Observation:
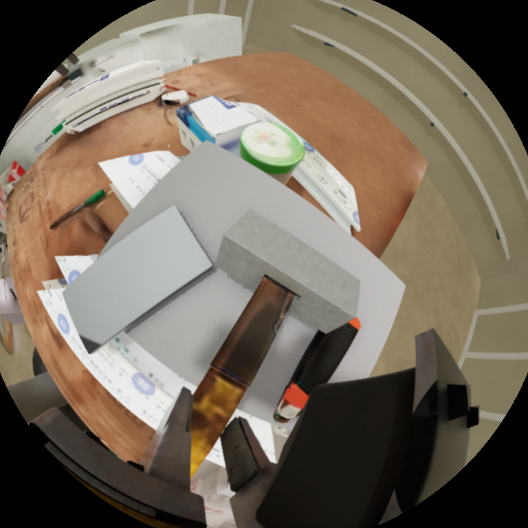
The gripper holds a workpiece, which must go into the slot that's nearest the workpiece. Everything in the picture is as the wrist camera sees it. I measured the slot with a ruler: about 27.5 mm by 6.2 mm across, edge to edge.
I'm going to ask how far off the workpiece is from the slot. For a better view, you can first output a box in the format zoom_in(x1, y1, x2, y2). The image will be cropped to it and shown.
zoom_in(180, 250, 340, 410)
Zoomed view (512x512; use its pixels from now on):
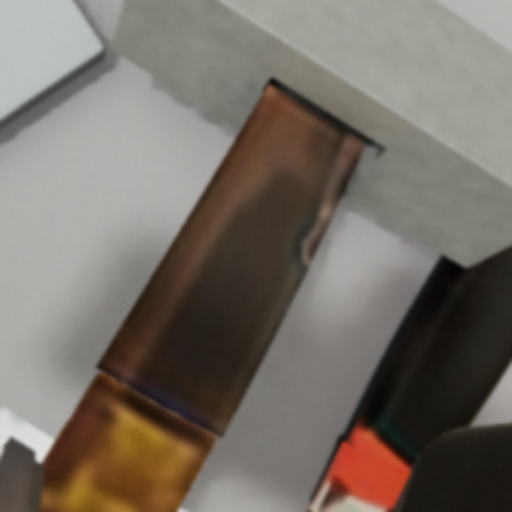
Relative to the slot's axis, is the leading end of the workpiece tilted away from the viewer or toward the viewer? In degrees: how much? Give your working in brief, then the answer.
Leading end at (317, 115)
50 mm back along its center line: (195, 339)
If it were straight, that would be at (202, 336)
The difference has a component of 6.6 px away from the viewer
At about 1.62 px/mm, that's 6.6 / 1.62 = 4.1 mm
Its tail end leans asin(4.1 / 50) = 5° that way, so its leading end points toward the viewer
Answer: toward, 5 degrees
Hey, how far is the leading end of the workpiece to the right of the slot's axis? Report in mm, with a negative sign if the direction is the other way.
-1.7
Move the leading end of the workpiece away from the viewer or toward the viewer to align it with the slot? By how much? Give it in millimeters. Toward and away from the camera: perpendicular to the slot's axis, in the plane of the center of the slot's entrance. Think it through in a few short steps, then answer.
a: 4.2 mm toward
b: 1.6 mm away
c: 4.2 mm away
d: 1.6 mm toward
Leading end at (317, 115), slot at (323, 120)
Gap along the axis ≈ 0.8 mm
Pushed straight in, it lands at (318, 112)
Its miss has a component of 5.1 px toward the viewer
Scale that way ≈ 3.11 px/mm
Offset = 5.1 / 3.11 = 1.6 mm
Answer: b
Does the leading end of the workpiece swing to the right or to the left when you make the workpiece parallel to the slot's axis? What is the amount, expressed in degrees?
left, 1 degree
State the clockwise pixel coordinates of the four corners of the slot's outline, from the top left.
(271, 76), (387, 149), (372, 162), (260, 92)
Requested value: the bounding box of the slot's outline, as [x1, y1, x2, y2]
[260, 76, 387, 162]
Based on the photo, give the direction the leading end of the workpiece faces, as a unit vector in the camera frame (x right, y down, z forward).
[0.43, -0.67, 0.60]
